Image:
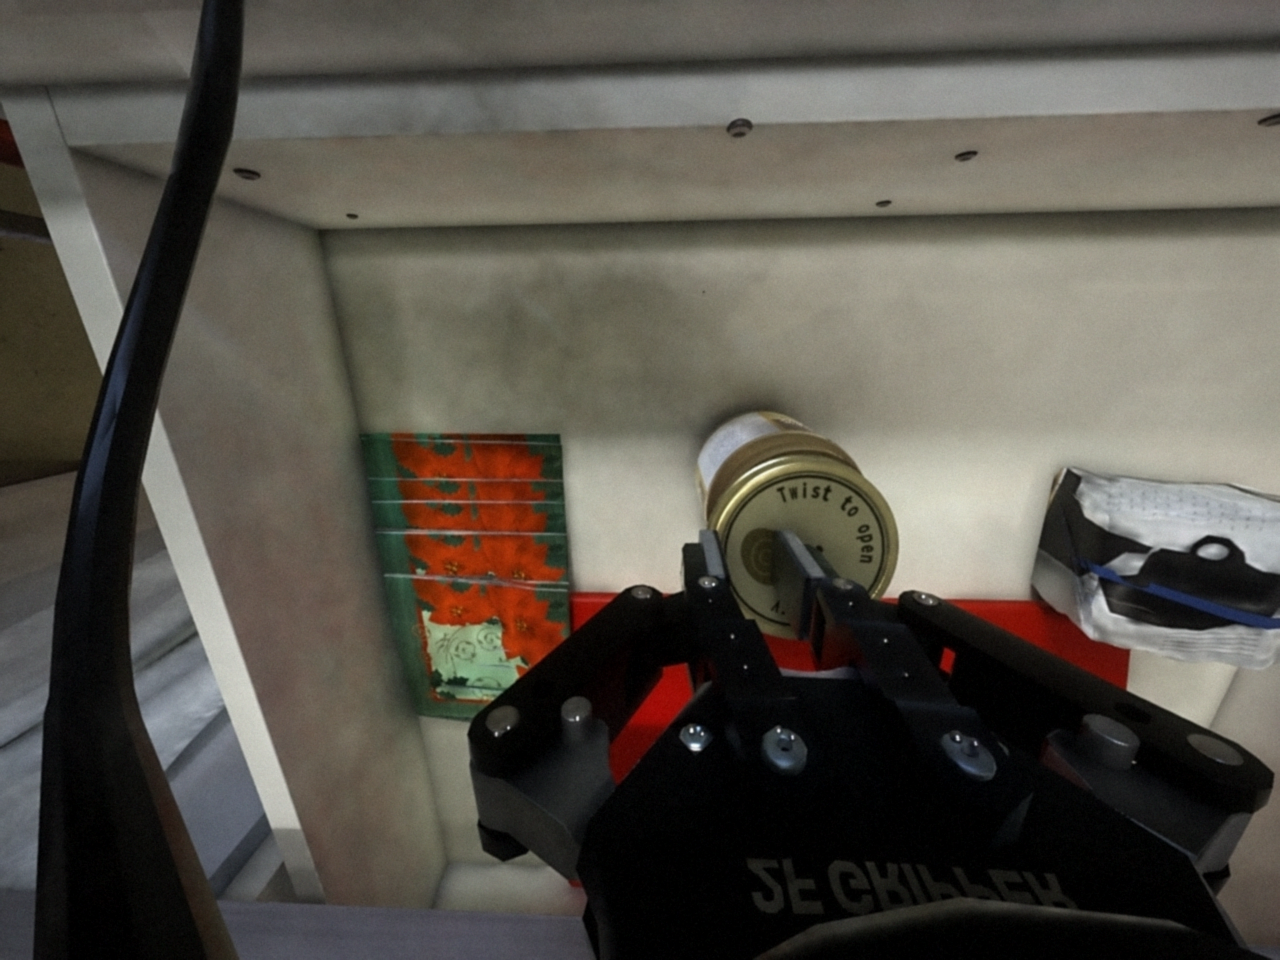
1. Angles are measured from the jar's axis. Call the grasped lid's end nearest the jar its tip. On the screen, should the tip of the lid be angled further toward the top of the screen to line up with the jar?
Yes
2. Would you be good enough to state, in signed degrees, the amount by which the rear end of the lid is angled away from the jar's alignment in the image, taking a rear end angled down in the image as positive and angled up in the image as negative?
-8°
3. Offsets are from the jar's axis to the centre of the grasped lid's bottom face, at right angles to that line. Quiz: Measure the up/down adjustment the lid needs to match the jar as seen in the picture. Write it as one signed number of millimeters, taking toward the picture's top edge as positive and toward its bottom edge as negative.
+3.0 mm
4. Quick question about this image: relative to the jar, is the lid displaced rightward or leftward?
It's displaced leftward.
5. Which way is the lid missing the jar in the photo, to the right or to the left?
It's missing it to the left.
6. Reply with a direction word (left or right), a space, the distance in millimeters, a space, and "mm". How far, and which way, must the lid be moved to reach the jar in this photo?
right 3.9 mm
